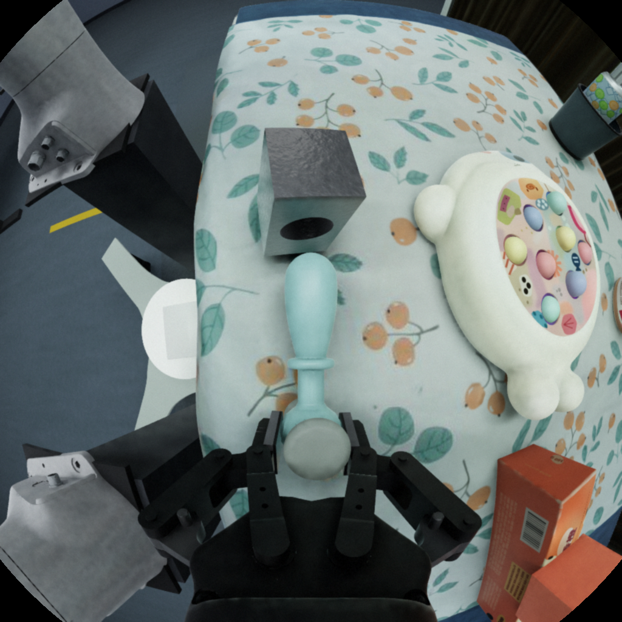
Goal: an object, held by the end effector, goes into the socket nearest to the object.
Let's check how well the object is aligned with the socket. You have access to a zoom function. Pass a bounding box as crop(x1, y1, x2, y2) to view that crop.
crop(120, 140, 450, 470)
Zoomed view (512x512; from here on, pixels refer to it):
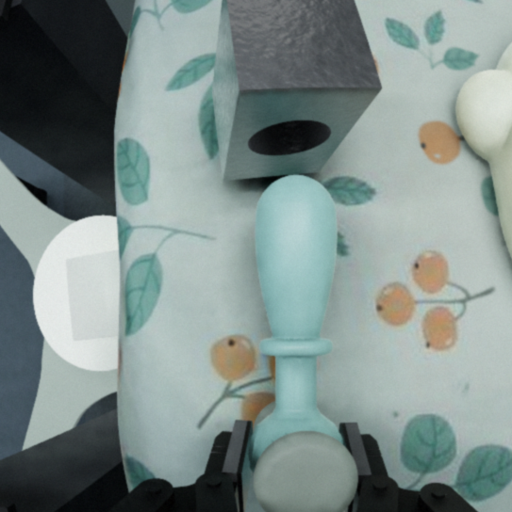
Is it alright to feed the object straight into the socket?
Not yet. Swing the object's back end 10 degrees to the right, pivoting on its leading end. Move the object 9 mm toward the viewer. Then slide it straight in.
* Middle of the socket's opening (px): (289, 139)
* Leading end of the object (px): (296, 176)
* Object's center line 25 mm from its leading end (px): (295, 237)
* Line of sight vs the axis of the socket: 66 degrees
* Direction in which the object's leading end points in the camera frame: [0.01, -0.99, 0.13]
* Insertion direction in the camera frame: [-0.17, -0.98, 0.13]
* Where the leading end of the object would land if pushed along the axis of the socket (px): (290, 147)
